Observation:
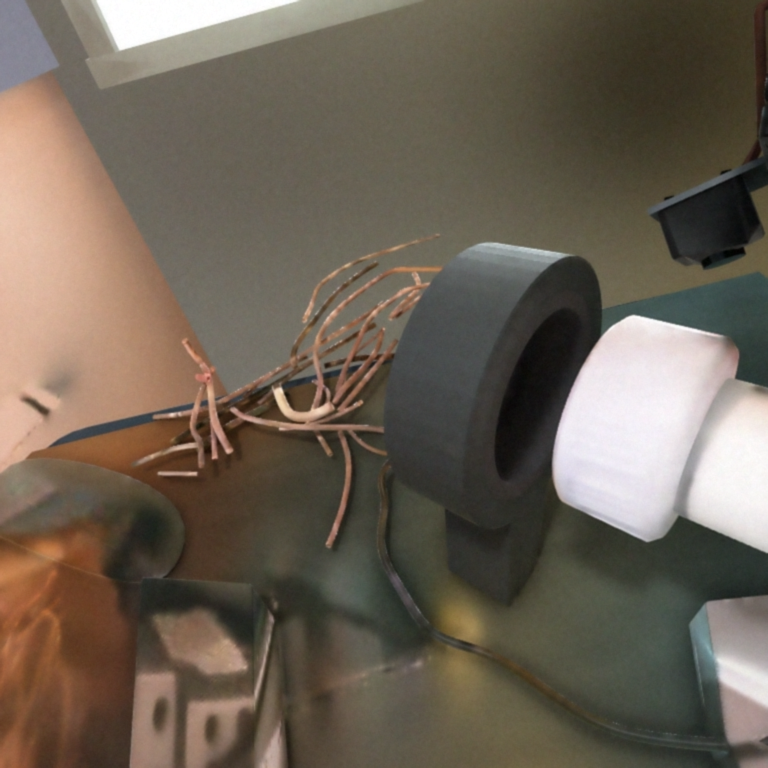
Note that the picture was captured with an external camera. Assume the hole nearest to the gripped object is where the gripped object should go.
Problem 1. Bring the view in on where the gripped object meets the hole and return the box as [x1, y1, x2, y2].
[408, 250, 768, 610]
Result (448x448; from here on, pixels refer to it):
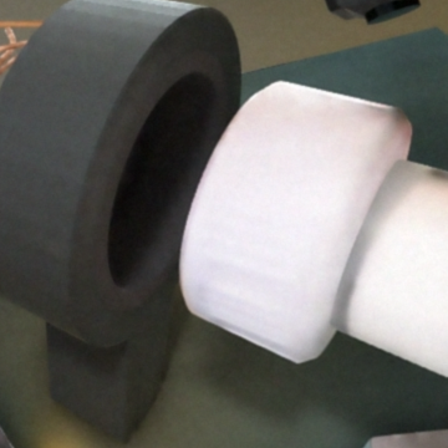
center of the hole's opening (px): (168, 185)
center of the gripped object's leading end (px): (234, 198)
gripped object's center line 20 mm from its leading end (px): (303, 222)
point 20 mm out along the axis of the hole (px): (229, 205)
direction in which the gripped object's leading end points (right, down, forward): [-0.73, -0.31, 0.60]
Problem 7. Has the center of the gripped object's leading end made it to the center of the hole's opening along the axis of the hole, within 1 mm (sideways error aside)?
no
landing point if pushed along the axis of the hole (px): (168, 177)
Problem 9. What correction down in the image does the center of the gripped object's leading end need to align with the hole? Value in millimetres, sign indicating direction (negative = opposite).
3
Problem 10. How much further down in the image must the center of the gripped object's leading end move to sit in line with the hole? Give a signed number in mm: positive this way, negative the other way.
3
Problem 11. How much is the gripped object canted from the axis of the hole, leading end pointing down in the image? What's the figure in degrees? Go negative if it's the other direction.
-1
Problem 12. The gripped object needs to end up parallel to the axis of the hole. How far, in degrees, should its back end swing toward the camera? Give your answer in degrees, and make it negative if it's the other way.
-1
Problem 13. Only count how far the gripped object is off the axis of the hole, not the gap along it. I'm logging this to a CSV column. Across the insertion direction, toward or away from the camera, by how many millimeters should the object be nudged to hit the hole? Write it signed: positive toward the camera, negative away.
-2
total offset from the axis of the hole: 3 mm
